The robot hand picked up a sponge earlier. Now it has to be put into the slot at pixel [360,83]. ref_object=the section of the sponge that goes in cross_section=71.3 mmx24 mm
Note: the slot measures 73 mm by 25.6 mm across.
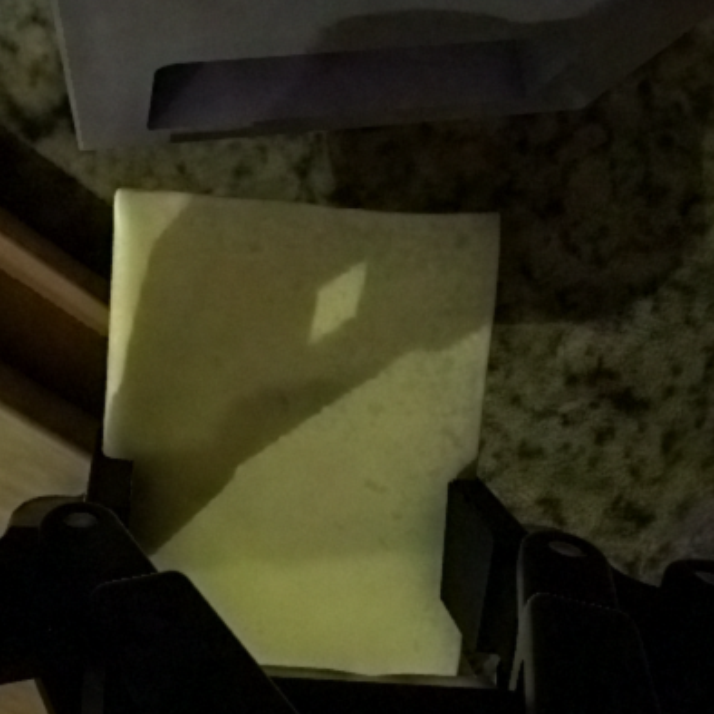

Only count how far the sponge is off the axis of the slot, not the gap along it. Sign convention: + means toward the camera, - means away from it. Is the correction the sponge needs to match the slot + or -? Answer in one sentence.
The correction is +.
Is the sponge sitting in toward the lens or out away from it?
out
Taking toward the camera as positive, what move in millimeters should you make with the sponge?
16.3 mm
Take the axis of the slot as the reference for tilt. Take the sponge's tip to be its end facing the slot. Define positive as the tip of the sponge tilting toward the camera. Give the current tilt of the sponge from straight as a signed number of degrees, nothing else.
10
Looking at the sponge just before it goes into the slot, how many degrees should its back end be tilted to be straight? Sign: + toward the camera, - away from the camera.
+10°
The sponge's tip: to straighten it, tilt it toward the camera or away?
Away, by 10°.
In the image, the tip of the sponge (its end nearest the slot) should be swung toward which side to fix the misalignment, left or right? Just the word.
left
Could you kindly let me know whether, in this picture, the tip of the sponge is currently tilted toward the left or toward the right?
The tip is tilted toward the right.
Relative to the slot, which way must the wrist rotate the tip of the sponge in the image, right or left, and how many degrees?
Left, 12 degrees
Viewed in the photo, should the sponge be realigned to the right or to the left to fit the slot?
Right
